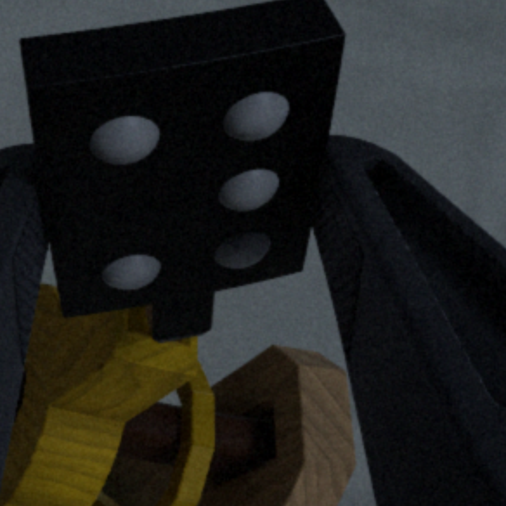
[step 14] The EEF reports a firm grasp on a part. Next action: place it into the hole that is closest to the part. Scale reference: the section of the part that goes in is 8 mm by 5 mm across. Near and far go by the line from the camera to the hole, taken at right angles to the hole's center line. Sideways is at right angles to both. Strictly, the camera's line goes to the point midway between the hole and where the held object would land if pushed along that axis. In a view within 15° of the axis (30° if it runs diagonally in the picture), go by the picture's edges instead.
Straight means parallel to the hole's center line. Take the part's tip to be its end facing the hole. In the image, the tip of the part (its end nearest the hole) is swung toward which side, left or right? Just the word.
right

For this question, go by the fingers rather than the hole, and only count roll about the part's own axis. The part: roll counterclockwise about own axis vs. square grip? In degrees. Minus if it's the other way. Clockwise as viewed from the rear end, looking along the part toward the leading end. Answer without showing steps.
13

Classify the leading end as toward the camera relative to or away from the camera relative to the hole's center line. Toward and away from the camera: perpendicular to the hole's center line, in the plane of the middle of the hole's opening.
Toward

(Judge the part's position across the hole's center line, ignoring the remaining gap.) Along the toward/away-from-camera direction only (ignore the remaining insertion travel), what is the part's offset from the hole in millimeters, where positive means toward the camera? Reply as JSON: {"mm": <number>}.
{"mm": 10}

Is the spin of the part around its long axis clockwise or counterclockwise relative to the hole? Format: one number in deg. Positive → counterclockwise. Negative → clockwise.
14
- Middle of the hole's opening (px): x=158, y=317
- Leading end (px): x=178, y=330
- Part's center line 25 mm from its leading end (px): x=180, y=233
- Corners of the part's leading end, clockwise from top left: x=149, y=324, x=199, y=314, x=207, y=337, x=156, y=347
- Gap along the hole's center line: 14 mm
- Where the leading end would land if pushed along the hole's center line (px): x=133, y=365
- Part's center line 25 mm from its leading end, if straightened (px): x=276, y=249
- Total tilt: 27°
